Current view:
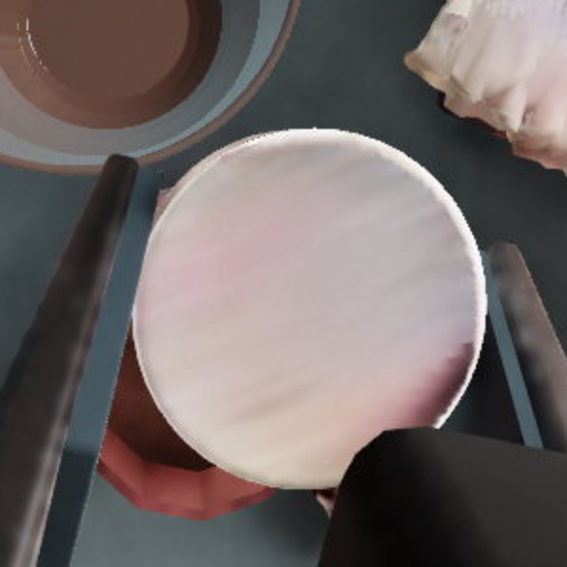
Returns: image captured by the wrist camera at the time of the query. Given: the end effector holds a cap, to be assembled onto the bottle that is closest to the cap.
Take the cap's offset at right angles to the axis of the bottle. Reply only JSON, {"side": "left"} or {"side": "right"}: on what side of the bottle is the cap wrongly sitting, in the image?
{"side": "right"}
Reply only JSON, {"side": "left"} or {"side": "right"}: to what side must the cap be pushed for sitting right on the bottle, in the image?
{"side": "left"}
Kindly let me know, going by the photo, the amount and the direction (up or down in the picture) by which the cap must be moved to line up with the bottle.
Down, 15.1 mm
